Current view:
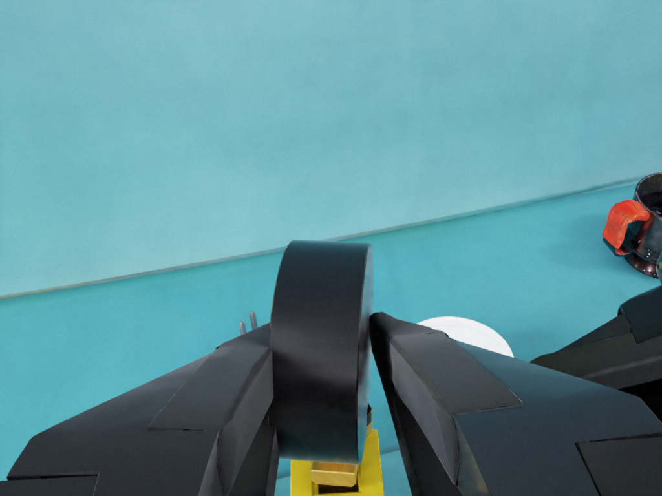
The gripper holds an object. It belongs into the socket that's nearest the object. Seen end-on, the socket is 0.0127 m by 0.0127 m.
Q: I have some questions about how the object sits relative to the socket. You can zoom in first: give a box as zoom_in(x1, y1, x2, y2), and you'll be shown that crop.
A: zoom_in(220, 316, 400, 496)
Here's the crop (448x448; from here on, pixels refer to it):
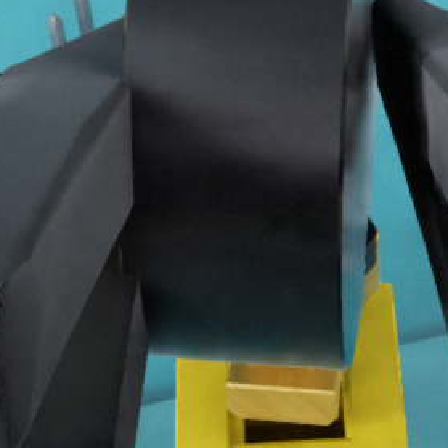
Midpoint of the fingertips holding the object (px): x=278, y=11
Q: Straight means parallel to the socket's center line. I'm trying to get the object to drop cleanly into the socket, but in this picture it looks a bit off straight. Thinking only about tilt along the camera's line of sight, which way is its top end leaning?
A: Away from the camera
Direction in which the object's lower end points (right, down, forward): [0.05, 0.76, 0.65]
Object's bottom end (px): x=289, y=382
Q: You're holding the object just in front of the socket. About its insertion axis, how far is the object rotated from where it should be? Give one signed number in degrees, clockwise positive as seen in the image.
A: +8.4°
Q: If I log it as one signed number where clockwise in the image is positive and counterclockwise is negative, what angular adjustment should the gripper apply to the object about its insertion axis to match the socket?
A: -8.4°
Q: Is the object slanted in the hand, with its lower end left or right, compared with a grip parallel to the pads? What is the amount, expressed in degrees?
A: 0.1° left
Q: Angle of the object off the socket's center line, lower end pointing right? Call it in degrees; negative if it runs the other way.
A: -0.6
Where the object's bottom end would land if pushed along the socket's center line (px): x=291, y=401
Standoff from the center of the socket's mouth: 4.2 mm
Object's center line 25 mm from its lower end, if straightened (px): x=278, y=254
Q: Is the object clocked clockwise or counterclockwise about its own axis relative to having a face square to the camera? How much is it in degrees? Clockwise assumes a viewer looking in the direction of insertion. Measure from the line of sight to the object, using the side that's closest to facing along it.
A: 9.8° clockwise
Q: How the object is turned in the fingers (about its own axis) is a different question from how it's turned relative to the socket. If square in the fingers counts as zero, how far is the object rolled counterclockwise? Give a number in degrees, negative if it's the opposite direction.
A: -8.0
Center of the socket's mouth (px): x=288, y=386
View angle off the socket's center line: 29.7°
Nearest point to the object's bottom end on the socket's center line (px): x=286, y=366
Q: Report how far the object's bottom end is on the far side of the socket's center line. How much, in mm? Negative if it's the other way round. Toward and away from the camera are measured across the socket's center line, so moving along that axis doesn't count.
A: -1.9
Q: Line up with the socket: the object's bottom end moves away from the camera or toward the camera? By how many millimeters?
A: 1.9 mm away
